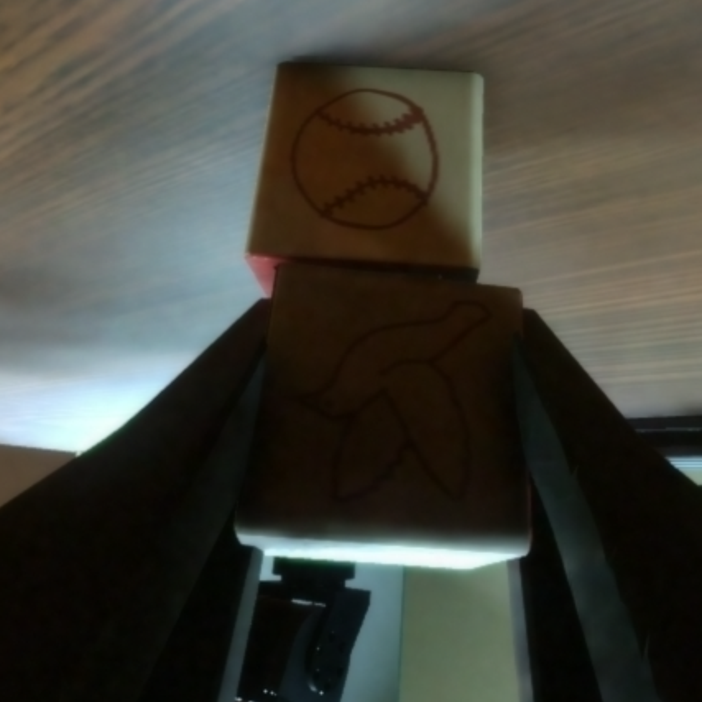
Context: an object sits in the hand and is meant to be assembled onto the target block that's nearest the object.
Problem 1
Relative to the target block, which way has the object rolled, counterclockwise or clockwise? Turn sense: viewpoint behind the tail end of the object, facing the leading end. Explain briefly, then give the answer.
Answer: Across its leading end, its midline runs from (277, 300) to (494, 323)
Matched to the target block, that would run from (278, 306) to (496, 317)
So it's rolled about 8° clockwise
So: Clockwise
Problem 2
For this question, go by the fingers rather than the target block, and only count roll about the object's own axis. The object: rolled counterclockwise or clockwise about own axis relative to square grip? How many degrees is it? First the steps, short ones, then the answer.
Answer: Across its leading end, its midline runs from (277, 300) to (494, 323)
Square in the fingers, that would run from (278, 305) to (496, 318)
So it's rolled about 7° clockwise
So: 7° clockwise
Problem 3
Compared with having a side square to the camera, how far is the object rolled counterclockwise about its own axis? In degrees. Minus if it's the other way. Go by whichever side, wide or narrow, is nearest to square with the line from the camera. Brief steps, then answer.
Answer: Across its leading end, its midline runs from (277, 300) to (494, 323)
Square to the camera, that would run from (277, 304) to (496, 319)
So it's rolled about 6° clockwise
So: -6
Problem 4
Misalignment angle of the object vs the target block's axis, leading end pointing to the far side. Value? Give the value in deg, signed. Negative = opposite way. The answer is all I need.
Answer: 6
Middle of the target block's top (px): (365, 295)
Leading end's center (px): (387, 311)
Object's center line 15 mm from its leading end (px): (379, 424)
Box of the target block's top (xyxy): [238, 255, 483, 326]
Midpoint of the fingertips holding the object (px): (395, 335)
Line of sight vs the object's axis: 70°
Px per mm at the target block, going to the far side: 1.9
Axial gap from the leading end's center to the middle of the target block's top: 2.1 mm
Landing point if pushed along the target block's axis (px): (388, 296)
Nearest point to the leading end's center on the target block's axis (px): (364, 310)
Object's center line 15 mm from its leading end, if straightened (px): (379, 426)
